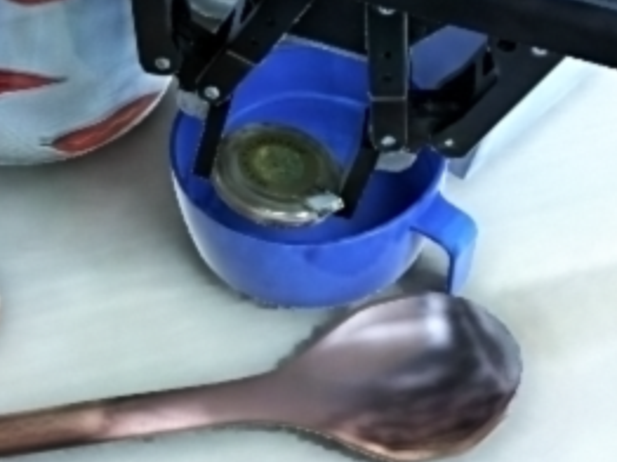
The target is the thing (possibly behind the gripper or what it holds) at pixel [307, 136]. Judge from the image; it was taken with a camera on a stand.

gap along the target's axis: 14.4 mm
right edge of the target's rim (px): (442, 131)

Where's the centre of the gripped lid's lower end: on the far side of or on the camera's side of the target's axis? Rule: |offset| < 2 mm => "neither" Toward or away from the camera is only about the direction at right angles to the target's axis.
camera's side

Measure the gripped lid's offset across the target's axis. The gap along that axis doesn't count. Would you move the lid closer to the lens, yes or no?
No

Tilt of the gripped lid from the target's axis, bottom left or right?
left

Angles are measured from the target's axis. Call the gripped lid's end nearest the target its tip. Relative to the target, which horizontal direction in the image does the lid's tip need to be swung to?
Right
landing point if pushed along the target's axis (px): (277, 204)
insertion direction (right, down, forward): [0.10, 0.67, 0.74]
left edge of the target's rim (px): (174, 141)

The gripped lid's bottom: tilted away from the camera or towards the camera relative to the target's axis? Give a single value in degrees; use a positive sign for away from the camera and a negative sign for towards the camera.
-4

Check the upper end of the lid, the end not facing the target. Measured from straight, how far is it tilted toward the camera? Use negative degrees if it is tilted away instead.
-4°
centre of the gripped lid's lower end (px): (275, 178)
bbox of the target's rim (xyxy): [176, 46, 441, 239]
